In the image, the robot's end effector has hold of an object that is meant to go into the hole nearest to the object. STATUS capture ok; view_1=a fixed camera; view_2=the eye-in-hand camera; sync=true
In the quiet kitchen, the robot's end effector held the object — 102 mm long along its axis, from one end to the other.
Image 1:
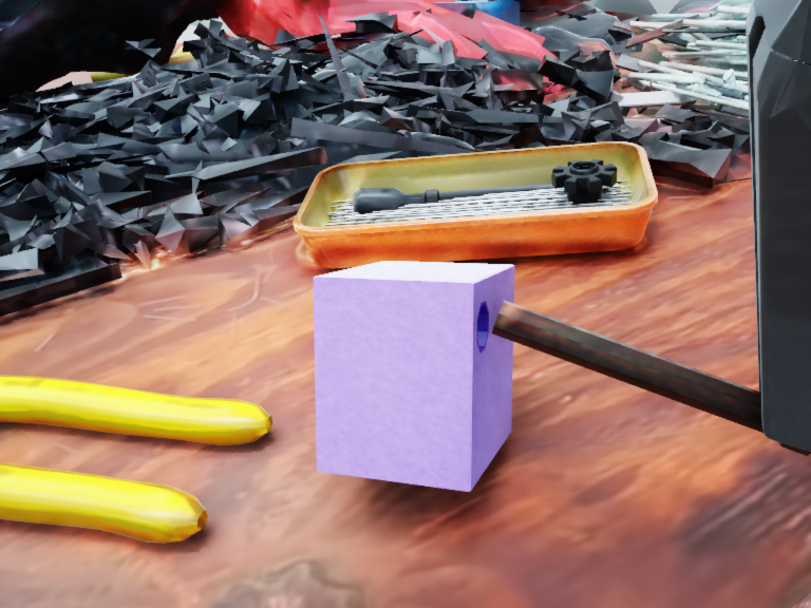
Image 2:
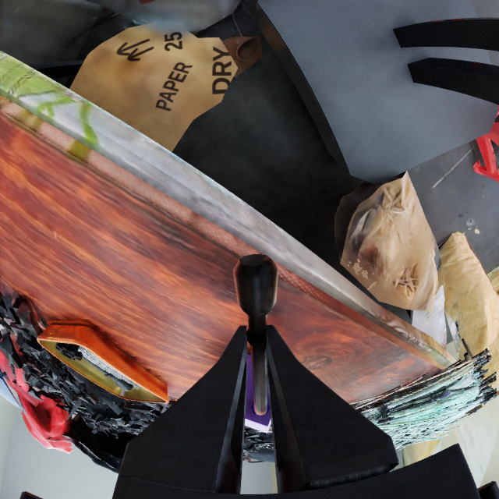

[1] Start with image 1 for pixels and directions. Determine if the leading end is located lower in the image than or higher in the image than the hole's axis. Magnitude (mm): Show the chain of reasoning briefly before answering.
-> Leading end at (497, 316), hole at (483, 326)
Gap along the axis ≈ 3.5 mm
Pushed straight in, it lands at (481, 315)
Its miss has a component of 10.8 px toward the top of the picture
Scale that way ≈ 4.59 px/mm
Offset = 10.8 / 4.59 = 2.4 mm
=> 2.4 mm higher
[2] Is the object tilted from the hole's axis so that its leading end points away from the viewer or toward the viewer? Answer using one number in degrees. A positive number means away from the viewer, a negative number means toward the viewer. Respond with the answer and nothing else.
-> -11
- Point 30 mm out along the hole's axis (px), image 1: (625, 335)
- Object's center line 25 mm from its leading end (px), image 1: (610, 357)
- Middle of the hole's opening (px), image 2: (260, 407)
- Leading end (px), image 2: (260, 410)
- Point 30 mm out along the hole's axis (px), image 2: (259, 395)
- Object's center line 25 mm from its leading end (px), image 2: (260, 388)
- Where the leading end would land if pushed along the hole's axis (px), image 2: (260, 411)
